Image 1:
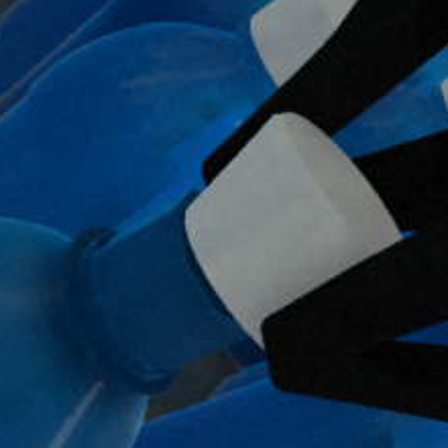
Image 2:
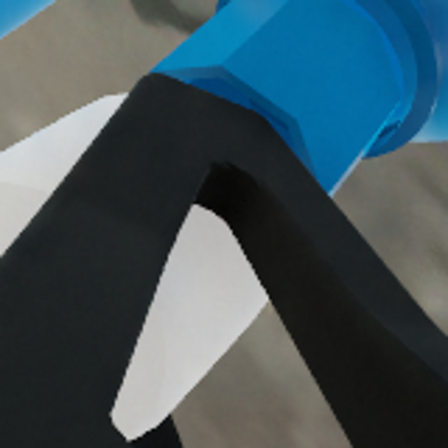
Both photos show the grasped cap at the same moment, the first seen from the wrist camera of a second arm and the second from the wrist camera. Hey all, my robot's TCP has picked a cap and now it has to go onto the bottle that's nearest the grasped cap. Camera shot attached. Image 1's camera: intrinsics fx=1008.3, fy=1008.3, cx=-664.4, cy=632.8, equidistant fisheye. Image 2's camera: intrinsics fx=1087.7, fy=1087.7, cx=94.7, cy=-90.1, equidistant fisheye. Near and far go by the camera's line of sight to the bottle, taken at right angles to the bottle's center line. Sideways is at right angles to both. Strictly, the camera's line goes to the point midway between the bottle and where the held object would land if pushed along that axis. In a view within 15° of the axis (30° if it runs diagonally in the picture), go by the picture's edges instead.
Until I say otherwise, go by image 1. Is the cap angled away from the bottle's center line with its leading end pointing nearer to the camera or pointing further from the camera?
nearer
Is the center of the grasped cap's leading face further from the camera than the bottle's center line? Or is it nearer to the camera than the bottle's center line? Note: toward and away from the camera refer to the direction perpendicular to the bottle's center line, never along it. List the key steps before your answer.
Image 1: leading end at (253, 283), bottle at (222, 260)
Image 2: leading end at (154, 223), bottle at (221, 161)
Let g be the gap along the axis, d the offset away from image 1's camera, and s the offset downward in image 1
s ≈ 5.2 mm
In image 1 it looks 3.2 mm out along the axis: 0.86 g + 0.51 d - 0.01 s = 3.2
In image 2 it looks 10.2 mm out along the axis: 0.74 g - 0.45 d + 0.49 s = 10.2
Solving: g = 7.0 mm, d = -5.5 mm
So: nearer
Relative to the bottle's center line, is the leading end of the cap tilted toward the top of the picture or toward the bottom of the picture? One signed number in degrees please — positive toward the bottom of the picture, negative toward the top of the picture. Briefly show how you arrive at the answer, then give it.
Leading end at (253, 283)
20 mm back along its center line: (334, 207)
If it were straight, that would be at (346, 239)
The difference has a component of 33.8 px toward the top of the picture
At about 7.22 px/mm, that's 33.8 / 7.22 = 4.7 mm
Its rear end leans asin(4.7 / 20) = 14° that way, so its leading end points toward the bottom of the picture
So: 14
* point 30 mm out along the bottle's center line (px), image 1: (356, 192)
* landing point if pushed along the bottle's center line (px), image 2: (188, 189)
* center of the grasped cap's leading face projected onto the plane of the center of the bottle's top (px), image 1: (222, 297)
